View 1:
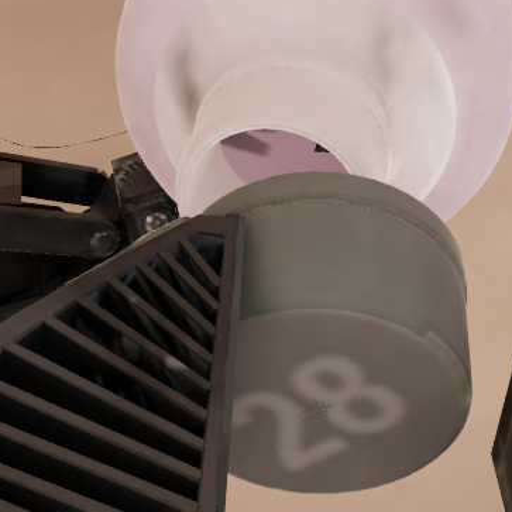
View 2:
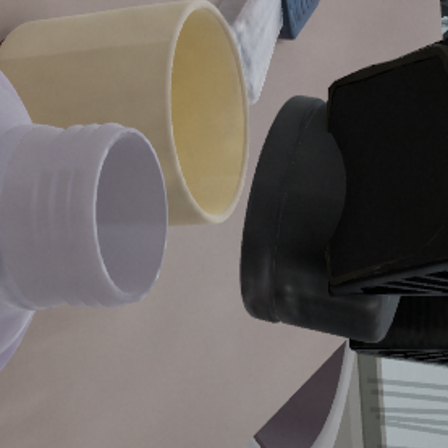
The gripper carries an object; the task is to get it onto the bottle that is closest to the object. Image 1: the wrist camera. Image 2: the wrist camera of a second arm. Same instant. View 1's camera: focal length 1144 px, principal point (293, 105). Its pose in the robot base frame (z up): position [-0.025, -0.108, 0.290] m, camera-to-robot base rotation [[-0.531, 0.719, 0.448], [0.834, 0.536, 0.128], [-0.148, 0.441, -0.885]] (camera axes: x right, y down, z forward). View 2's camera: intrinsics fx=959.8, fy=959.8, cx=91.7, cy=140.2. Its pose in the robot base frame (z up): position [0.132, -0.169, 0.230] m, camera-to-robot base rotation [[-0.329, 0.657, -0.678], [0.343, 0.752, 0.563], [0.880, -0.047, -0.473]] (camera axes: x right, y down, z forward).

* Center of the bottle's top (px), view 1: (272, 208)
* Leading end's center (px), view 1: (318, 277)
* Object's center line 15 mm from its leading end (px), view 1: (317, 391)
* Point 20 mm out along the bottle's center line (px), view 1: (241, 306)
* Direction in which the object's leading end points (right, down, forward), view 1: [0.03, -0.61, 0.79]
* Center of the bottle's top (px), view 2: (133, 214)
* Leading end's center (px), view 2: (275, 205)
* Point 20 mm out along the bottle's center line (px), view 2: (274, 212)
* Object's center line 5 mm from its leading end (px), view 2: (311, 213)
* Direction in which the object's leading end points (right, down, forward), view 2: [-0.89, -0.18, 0.42]
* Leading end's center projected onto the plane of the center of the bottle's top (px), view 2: (158, 207)
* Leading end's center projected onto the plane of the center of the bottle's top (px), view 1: (337, 193)
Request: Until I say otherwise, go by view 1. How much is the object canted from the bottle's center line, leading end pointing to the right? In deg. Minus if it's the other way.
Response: -9
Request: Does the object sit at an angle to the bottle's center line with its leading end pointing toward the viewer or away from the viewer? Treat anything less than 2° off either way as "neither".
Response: Toward
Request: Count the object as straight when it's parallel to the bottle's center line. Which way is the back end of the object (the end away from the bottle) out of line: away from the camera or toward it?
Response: Away from the camera
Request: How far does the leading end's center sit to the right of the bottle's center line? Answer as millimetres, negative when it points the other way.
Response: 7.1
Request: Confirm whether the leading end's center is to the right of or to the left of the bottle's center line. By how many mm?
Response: Right, 7.1 mm
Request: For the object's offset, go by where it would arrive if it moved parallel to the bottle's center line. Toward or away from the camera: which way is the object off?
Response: Toward the camera
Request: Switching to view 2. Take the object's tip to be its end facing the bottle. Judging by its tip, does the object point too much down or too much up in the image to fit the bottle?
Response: up
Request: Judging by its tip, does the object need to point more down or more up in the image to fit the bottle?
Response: down
